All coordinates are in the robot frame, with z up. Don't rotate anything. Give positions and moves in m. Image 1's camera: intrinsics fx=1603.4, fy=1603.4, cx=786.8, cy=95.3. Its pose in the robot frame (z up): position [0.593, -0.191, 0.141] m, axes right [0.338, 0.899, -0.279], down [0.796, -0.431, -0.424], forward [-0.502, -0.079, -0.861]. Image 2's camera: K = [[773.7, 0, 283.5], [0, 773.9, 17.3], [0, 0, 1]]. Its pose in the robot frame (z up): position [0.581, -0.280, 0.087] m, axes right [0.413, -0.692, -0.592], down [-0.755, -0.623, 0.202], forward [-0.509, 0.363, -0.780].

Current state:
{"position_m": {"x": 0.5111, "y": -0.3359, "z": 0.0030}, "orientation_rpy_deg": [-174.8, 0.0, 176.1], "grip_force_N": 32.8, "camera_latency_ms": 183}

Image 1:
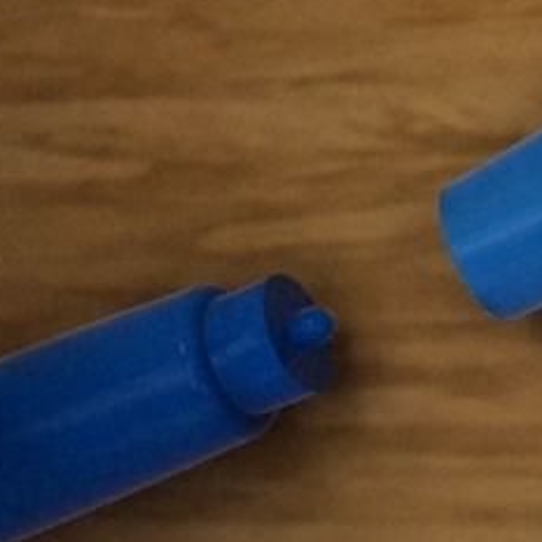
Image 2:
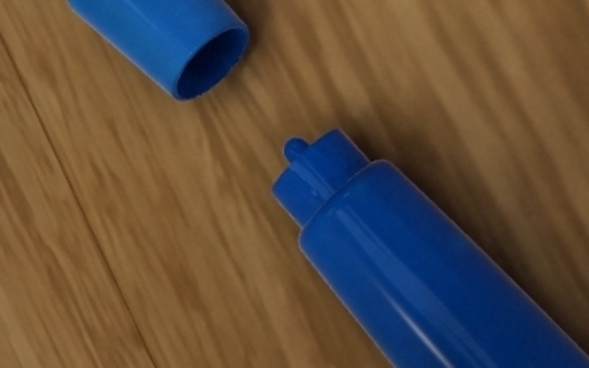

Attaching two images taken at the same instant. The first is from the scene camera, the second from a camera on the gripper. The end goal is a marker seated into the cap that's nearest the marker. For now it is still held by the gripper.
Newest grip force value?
32.8 N

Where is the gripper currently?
{"x": 0.5111, "y": -0.3359, "z": 0.0030}

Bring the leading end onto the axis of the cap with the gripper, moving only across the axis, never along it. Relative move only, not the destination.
{"x": 0.0002, "y": 0.0000, "z": -0.0002}
